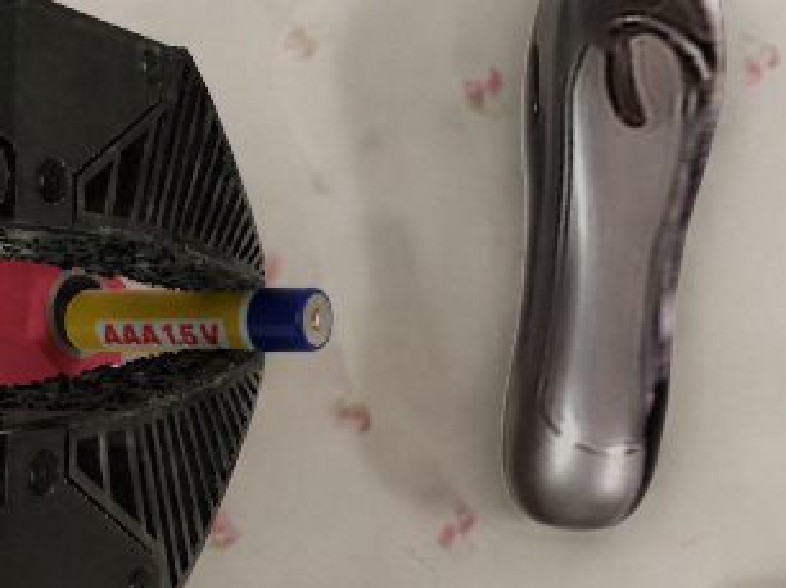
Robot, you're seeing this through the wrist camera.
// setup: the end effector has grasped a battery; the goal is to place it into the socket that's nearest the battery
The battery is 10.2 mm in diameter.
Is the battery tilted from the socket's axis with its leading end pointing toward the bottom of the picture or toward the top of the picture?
Up
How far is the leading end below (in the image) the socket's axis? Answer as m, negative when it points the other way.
0.0014
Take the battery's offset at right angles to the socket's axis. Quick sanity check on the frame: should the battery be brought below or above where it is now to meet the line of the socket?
Above
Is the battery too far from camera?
No
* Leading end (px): [84, 320]
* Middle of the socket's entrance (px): [81, 312]
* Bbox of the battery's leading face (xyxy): [61, 289, 106, 351]
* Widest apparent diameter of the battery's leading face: 62 px
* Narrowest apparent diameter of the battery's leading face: 45 px
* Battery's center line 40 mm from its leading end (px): [297, 319]
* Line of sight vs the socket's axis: 49°
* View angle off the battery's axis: 49°
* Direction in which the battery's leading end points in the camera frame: [-0.96, 0.03, 0.29]
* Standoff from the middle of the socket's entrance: 0.0039 m
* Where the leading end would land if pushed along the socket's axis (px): [65, 322]
